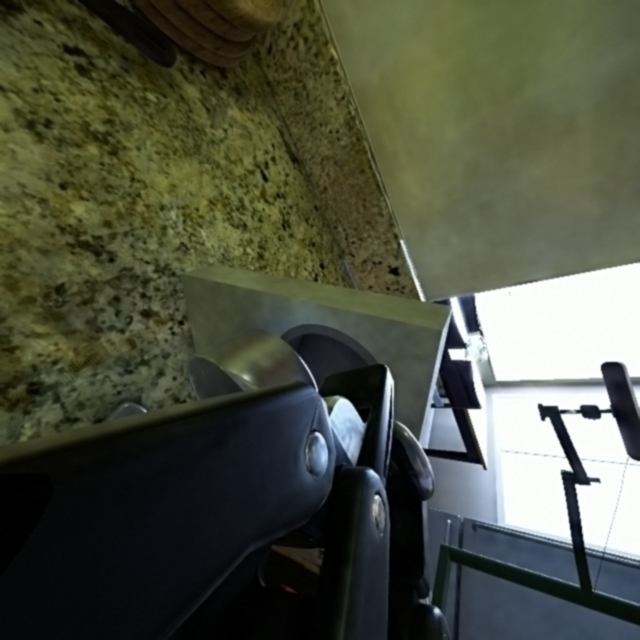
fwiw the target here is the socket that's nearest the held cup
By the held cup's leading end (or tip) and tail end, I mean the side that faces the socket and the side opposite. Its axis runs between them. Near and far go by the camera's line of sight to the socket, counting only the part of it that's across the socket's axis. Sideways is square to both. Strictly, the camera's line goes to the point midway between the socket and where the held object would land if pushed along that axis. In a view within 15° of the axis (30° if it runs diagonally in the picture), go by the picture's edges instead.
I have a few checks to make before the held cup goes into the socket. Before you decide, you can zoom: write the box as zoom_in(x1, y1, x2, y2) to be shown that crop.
zoom_in(180, 220, 470, 510)
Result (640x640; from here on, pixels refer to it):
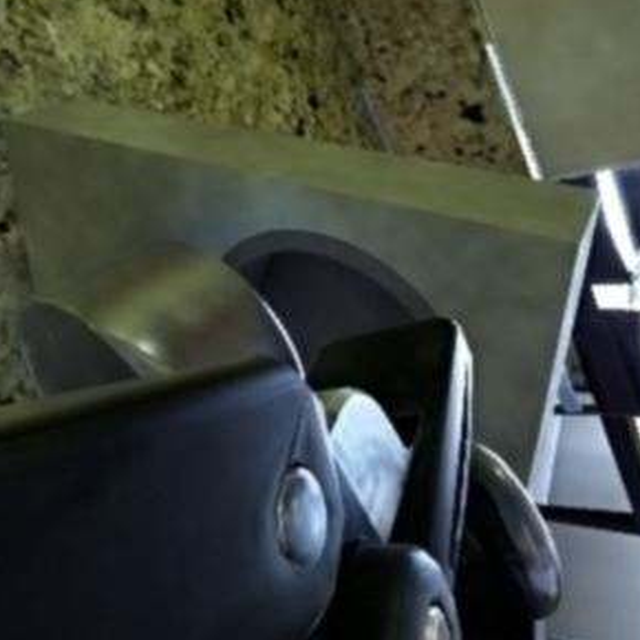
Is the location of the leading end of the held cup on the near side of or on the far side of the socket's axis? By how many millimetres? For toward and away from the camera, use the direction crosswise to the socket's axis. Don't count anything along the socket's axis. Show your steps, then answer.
Leading end at x=215, y=342, socket at x=320, y=373
Gap along the axis ≈ 9.4 mm
Pushed straight in, it lands at x=236, y=325
Its miss has a component of 31.7 px to the far side
Scale that way ≈ 2.46 px/mm
Offset = 31.7 / 2.46 = 12.9 mm
Answer: Far side, 12.9 mm
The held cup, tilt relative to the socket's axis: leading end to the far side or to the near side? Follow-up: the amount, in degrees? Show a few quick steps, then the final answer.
If it were straight, the held cup would be seen about 52° from end-on
It's seen about 62° from end-on
Its tail end leans 62 - 52 = 10° to the far side, so its leading end points to the near side
Answer: Near side, 10°
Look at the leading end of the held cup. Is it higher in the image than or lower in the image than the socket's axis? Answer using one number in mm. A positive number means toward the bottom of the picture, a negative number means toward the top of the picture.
-25.2
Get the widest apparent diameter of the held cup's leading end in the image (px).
244 px
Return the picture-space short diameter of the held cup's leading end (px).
117 px
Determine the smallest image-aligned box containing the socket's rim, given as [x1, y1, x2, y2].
[216, 250, 449, 487]
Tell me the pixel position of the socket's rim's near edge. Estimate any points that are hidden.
x=405, y=307
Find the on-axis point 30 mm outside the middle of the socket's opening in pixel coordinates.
x=253, y=446
